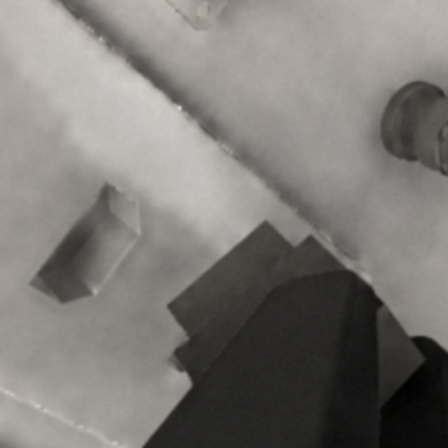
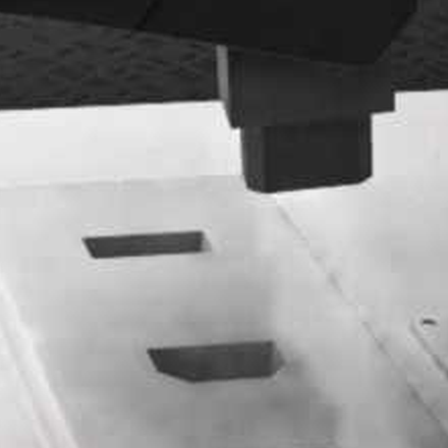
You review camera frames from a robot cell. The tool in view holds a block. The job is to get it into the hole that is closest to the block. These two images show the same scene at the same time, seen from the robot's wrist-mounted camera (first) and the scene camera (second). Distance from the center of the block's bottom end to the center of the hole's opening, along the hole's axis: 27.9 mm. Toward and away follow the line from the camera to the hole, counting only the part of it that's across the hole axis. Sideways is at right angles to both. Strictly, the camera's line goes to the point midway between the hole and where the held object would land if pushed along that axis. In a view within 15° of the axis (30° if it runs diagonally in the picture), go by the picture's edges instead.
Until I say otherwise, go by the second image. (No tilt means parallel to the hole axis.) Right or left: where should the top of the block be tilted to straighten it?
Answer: right

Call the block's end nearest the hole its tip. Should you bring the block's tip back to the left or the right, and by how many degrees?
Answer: The left, 8°
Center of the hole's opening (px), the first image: (92, 249)
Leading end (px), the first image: (232, 281)
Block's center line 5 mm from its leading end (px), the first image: (249, 300)
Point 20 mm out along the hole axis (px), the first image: (152, 305)
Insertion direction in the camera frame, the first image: [-0.54, -0.38, 0.75]
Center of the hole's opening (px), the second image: (220, 361)
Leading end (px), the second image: (307, 177)
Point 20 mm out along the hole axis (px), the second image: (232, 229)
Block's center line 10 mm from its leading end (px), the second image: (305, 105)
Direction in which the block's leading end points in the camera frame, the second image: [0.10, 0.85, 0.51]
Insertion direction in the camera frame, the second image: [-0.03, 0.85, 0.52]
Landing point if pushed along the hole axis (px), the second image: (286, 363)
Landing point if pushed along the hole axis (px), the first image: (137, 207)

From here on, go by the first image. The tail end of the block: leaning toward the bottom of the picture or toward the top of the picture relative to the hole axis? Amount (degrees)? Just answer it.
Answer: 8 degrees down

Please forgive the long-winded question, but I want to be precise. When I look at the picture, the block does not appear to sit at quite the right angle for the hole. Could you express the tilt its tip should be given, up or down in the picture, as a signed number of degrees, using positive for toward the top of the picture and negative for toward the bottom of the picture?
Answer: -8°

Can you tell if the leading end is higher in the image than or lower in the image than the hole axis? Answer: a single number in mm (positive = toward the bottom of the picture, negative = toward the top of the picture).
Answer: -9.1

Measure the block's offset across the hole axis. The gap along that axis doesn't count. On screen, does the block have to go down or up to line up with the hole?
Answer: Down
